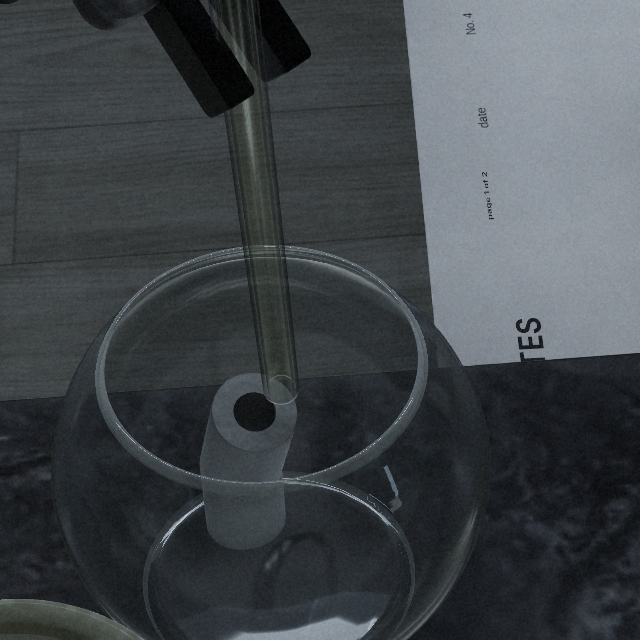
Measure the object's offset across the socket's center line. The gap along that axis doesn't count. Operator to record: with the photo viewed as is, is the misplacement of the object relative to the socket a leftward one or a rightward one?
Rightward
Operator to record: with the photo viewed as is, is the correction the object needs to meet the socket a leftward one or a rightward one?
Leftward
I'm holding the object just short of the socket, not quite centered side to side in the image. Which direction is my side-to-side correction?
Leftward.
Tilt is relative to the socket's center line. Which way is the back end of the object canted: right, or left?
It's canted left.
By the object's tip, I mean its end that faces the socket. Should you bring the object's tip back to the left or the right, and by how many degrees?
The left, 9°
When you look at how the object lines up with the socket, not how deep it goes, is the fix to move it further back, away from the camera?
No
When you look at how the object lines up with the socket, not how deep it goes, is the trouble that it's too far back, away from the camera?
Yes
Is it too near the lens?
No
